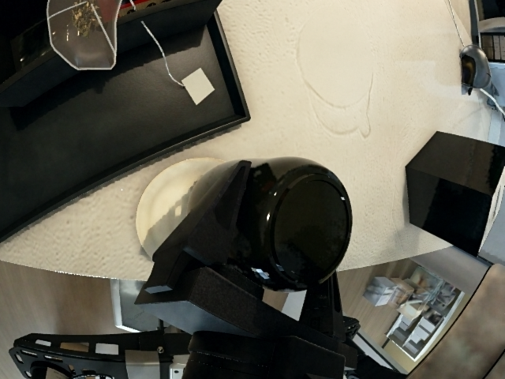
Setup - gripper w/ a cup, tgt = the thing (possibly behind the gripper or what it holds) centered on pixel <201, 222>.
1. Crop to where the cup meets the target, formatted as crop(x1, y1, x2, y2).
crop(50, 69, 360, 379)
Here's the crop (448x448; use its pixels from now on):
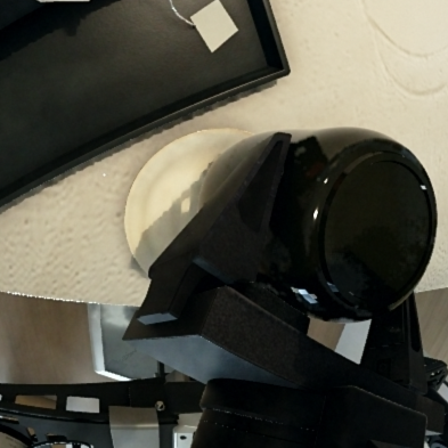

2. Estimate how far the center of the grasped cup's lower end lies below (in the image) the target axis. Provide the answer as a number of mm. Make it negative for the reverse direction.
-11.0

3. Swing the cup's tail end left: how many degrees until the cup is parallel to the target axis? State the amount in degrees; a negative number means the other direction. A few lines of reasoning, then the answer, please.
Leading end at [271, 210]
50 mm back along its center line: [320, 220]
If it were straight, that would be at [309, 252]
The difference has a component of 13.7 px right
At about 2.03 px/mm, that's 13.7 / 2.03 = 6.7 mm
Its tail end leans asin(6.7 / 50) = 8° that way, so its leading end points left
=> +8

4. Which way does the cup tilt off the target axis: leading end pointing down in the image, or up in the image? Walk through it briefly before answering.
Leading end at [271, 210]
50 mm back along its center line: [320, 220]
If it were straight, that would be at [309, 252]
The difference has a component of 27.4 px up in the image
At about 1.93 px/mm, that's 27.4 / 1.93 = 14.2 mm
Its tail end leans asin(14.2 / 50) = 16° that way, so its leading end points down in the image
=> down
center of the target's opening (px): [219, 222]
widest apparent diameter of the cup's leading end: 151 px
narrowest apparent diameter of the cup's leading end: 136 px
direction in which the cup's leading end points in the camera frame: [-0.50, 0.00, 0.87]
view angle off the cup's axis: 27°
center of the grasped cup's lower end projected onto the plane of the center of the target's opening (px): [262, 199]
